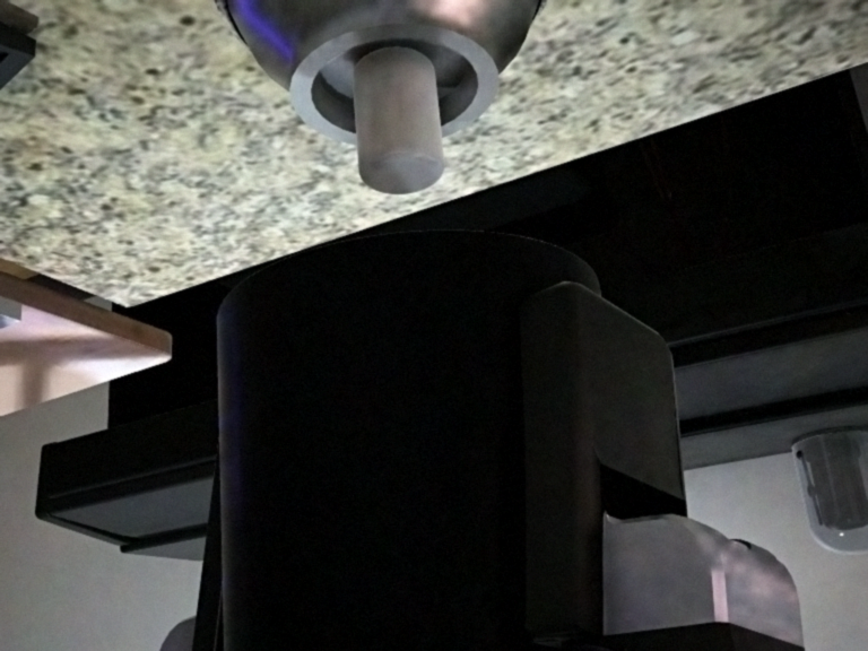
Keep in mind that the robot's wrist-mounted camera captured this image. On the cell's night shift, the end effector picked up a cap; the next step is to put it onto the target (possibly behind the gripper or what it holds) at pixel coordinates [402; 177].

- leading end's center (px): (410, 314)
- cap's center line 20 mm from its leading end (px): (423, 458)
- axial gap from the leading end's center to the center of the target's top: 19 mm
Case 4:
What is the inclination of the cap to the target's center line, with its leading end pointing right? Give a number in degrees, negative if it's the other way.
0
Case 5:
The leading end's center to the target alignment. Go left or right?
right
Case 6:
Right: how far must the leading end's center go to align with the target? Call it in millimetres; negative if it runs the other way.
+1
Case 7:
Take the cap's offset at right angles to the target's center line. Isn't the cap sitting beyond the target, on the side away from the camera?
Yes
